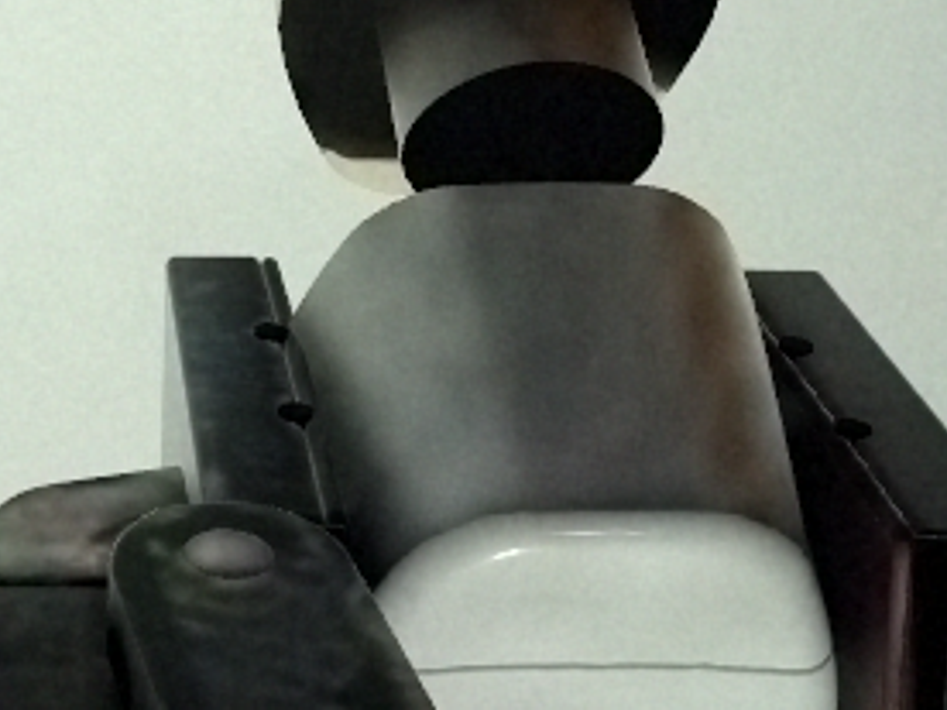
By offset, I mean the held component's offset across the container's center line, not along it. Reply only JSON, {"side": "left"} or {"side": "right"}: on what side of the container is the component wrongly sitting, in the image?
{"side": "left"}

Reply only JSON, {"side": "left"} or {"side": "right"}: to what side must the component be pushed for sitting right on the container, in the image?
{"side": "right"}

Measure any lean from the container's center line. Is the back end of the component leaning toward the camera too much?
Yes
